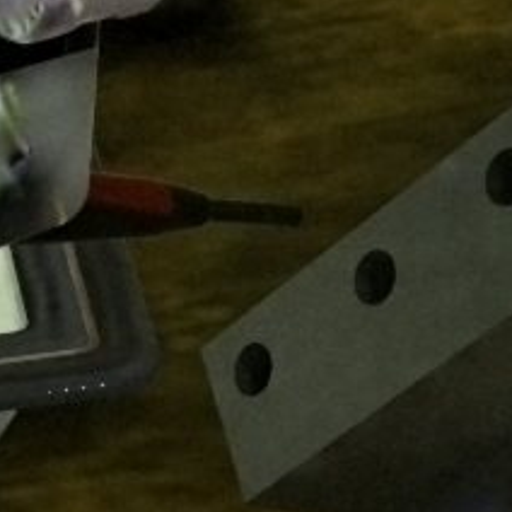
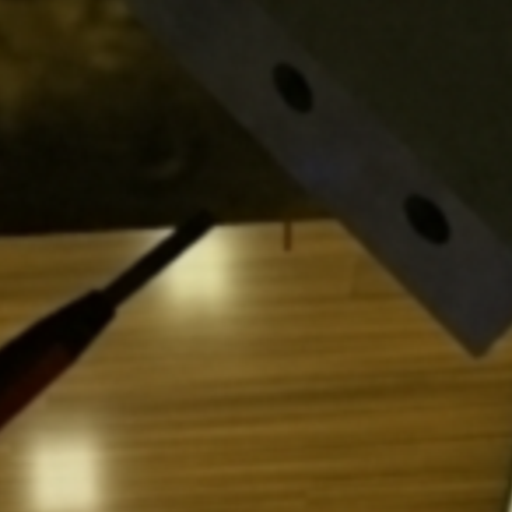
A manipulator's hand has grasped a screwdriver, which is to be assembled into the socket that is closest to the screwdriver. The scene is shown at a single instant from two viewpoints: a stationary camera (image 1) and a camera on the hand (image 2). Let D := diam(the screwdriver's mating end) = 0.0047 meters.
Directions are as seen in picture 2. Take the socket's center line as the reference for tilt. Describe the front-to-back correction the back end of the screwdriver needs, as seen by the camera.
Leaning toward the camera
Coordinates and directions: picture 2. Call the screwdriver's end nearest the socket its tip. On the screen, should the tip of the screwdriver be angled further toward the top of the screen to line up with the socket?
No
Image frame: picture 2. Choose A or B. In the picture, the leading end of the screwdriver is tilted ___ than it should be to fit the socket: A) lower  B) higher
B
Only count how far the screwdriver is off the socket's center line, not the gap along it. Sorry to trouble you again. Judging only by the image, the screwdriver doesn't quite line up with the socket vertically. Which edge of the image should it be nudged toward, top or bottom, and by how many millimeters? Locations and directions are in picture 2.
Top, 6.1 mm
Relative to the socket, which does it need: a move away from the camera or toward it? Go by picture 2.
away
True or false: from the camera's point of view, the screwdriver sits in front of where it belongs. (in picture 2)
True
